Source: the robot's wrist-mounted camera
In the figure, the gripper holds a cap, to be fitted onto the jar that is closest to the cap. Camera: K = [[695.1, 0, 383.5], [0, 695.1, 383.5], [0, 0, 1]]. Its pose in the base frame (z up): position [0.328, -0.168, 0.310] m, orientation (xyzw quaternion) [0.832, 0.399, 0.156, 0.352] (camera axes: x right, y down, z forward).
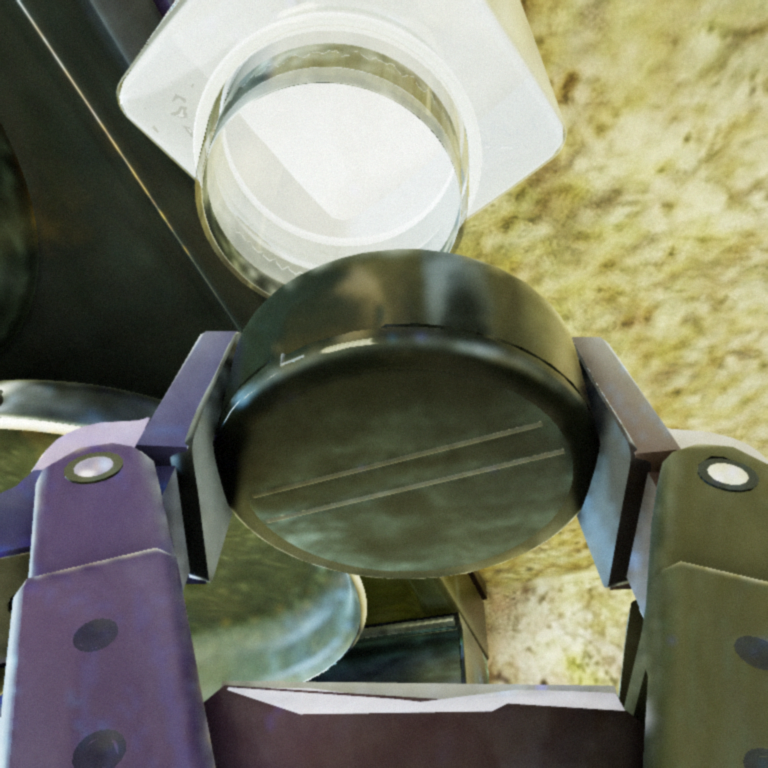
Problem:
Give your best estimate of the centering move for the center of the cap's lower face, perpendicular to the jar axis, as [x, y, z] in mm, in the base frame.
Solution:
[-19.0, -1.6, 0.0]
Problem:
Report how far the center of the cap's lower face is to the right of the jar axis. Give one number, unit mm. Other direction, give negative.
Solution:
14.1
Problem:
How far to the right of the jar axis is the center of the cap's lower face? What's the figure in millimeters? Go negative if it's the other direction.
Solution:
14.1
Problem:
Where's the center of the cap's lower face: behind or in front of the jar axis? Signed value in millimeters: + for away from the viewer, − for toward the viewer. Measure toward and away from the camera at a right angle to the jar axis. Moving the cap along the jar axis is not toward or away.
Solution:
12.8
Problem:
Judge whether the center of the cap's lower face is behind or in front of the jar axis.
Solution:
behind
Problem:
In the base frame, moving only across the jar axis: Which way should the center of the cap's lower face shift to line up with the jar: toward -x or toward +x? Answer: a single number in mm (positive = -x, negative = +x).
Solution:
19.0
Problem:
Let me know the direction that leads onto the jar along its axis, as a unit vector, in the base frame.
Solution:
[0.00, 0.00, -1.00]
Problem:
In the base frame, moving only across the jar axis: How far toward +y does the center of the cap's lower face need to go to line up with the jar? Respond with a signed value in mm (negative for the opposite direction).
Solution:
-1.6
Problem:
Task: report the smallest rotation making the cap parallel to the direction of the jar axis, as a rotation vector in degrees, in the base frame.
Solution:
[0, 0, 0]
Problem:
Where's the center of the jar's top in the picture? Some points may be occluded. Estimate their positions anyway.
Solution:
(332, 212)
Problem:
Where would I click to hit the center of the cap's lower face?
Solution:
(404, 388)
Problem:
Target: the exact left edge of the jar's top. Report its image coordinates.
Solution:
(194, 202)
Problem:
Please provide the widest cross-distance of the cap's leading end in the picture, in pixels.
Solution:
343
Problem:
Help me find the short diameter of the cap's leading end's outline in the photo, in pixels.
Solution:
242
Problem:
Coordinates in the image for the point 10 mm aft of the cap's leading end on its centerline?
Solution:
(404, 435)
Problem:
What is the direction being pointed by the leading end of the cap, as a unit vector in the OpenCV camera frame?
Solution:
[0.01, -0.71, 0.70]
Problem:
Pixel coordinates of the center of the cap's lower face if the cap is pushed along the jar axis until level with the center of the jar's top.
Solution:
(404, 275)
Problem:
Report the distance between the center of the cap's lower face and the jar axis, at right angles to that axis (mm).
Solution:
19.0
